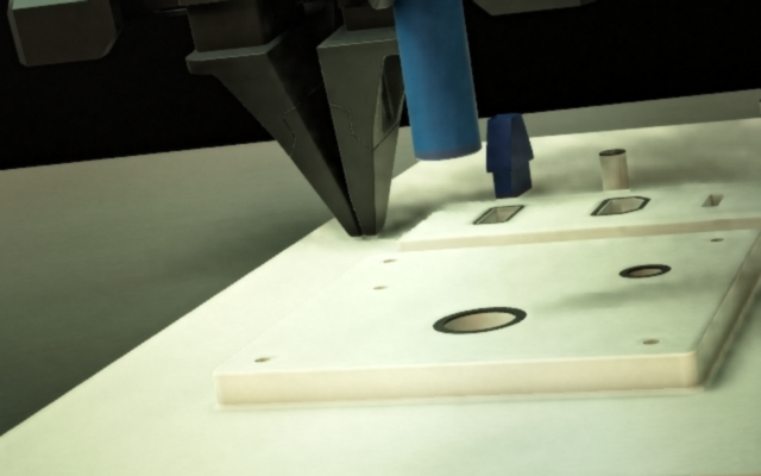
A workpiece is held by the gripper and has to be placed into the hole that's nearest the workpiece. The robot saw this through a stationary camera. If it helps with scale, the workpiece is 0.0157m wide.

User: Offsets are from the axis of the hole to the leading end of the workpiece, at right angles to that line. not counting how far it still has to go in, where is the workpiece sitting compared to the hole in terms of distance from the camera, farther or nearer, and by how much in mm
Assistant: farther, 3.7 mm

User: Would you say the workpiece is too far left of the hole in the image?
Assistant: Yes

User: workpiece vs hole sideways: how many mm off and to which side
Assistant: 1.9 mm, left
